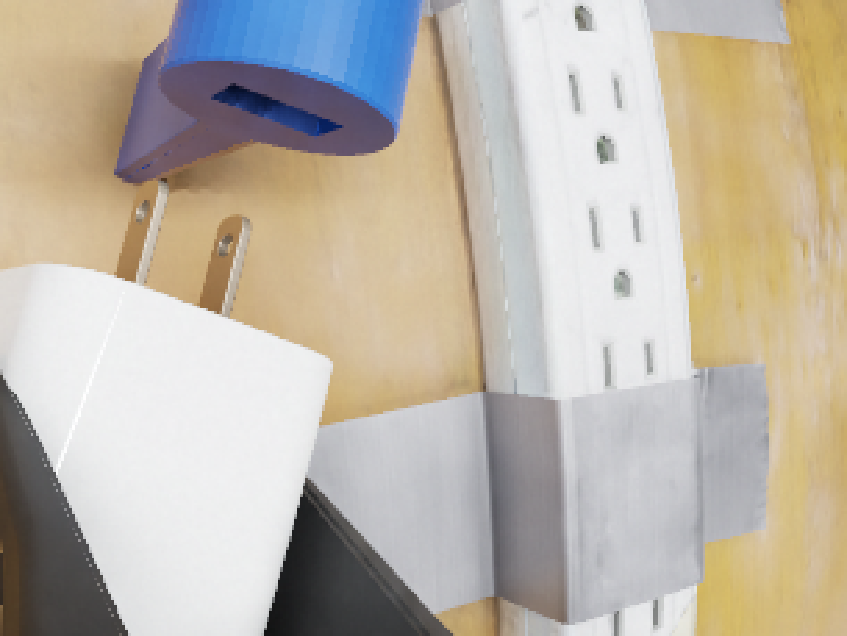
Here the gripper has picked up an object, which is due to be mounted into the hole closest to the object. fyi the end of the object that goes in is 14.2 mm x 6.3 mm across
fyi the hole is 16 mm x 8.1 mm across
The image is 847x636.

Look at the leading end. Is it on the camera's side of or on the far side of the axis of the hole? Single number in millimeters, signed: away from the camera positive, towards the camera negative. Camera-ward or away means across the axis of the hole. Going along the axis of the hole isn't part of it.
0

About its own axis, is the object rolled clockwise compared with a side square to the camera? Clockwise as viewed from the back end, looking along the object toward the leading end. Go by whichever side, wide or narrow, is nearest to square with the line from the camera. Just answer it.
yes

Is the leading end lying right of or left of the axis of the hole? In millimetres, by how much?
left, 7 mm

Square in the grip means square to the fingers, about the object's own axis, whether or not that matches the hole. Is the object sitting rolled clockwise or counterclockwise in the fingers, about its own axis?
counterclockwise

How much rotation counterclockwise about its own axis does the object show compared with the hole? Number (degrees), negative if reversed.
-10
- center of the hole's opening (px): [276, 111]
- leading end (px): [197, 199]
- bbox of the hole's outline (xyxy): [209, 83, 344, 137]
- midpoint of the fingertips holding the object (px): [109, 406]
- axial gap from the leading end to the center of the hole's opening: 14 mm
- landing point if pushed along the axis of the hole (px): [222, 99]
